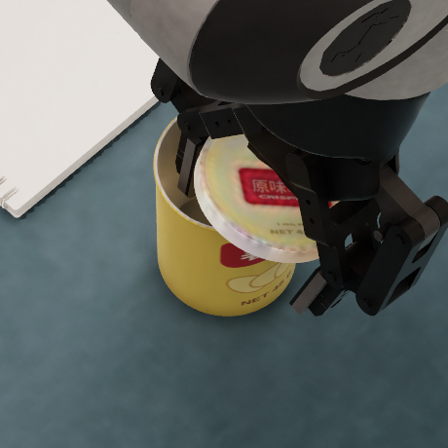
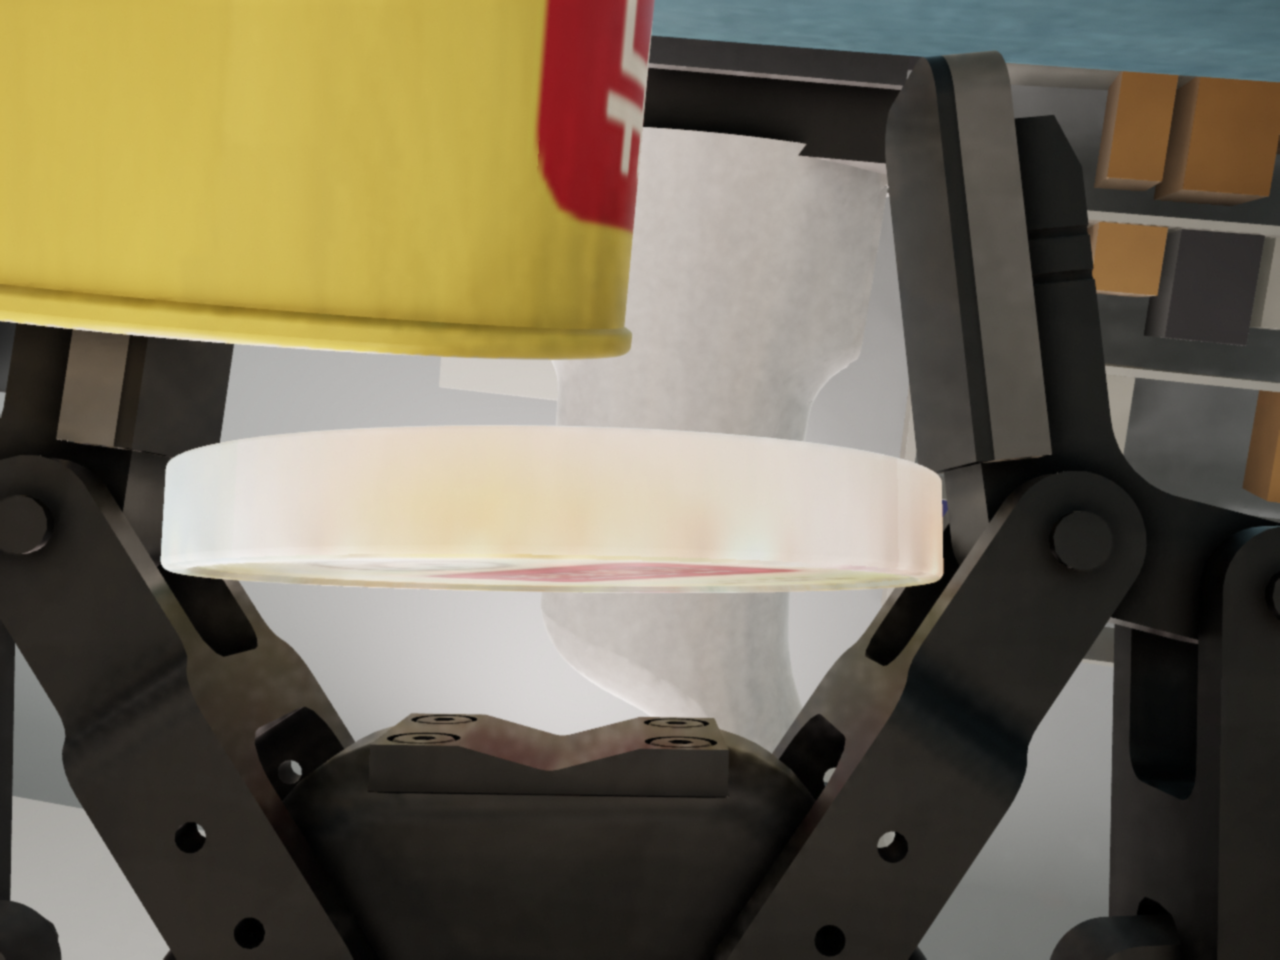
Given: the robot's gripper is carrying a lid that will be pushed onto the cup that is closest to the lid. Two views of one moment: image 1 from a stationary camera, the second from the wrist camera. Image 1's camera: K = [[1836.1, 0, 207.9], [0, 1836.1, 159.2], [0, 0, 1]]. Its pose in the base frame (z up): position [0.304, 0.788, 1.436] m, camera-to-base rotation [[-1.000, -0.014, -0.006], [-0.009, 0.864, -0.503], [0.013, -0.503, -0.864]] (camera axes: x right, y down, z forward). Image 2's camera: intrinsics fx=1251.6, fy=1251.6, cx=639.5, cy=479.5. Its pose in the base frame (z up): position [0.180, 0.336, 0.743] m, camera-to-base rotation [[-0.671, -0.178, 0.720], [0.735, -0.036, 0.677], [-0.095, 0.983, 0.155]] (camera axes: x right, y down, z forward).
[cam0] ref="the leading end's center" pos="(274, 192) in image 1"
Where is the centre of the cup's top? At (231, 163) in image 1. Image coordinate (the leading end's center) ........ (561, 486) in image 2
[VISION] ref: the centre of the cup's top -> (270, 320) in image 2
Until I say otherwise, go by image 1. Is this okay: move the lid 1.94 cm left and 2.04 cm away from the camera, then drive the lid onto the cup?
No. Tilt the lid's tail end 14° left and 8° toward the camera, pivoting on its leading end. Then make that move, and slide it straight on.
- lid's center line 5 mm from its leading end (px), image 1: (278, 185)
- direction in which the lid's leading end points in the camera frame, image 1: [-0.27, 0.59, 0.76]
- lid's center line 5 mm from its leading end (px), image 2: (560, 538)
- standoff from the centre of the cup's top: 1.32 cm
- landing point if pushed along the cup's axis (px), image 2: (573, 348)
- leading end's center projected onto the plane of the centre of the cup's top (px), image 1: (273, 207)
